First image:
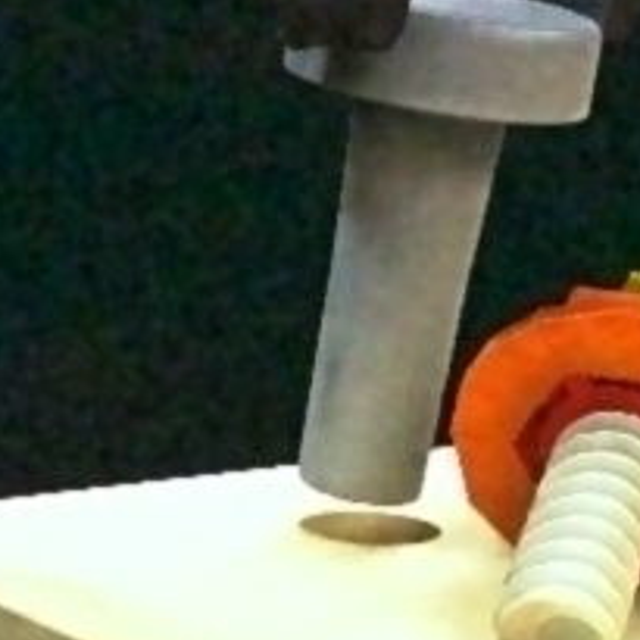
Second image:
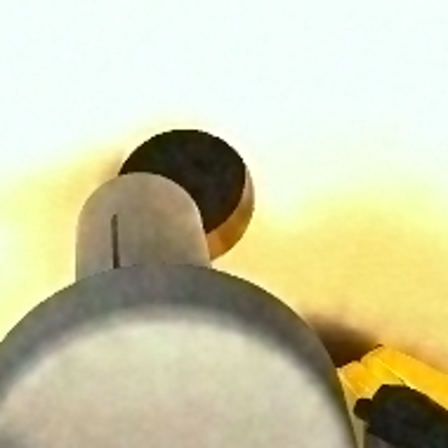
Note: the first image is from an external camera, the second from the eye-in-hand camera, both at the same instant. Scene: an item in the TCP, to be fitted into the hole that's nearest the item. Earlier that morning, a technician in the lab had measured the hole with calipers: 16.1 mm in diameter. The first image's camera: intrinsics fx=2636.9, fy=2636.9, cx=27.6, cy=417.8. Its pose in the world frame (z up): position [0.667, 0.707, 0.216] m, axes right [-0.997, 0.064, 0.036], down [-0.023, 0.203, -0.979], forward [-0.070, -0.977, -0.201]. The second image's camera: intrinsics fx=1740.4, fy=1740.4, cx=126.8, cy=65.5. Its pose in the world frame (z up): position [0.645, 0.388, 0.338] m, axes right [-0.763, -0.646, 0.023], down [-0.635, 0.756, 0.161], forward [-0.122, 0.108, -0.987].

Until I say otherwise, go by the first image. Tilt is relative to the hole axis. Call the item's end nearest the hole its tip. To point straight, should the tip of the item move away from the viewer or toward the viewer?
toward
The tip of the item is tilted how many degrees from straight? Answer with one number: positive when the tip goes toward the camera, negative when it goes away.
-5°
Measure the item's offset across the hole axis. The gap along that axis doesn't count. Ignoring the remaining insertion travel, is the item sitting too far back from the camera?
No.
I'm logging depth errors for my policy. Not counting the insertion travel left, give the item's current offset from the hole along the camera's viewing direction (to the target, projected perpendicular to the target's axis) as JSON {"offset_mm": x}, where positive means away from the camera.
{"offset_mm": -5.6}
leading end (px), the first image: [358, 485]
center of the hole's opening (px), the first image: [370, 527]
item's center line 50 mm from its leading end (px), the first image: [442, 45]
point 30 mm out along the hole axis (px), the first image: [387, 267]
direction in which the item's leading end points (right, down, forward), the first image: [-0.14, 0.95, 0.29]
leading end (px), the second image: [139, 230]
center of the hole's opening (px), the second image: [184, 198]
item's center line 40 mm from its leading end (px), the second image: [156, 405]
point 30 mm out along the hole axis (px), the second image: [201, 270]
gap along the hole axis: 0.0061 m
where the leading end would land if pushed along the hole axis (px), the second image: [137, 216]
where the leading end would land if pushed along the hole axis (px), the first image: [355, 537]
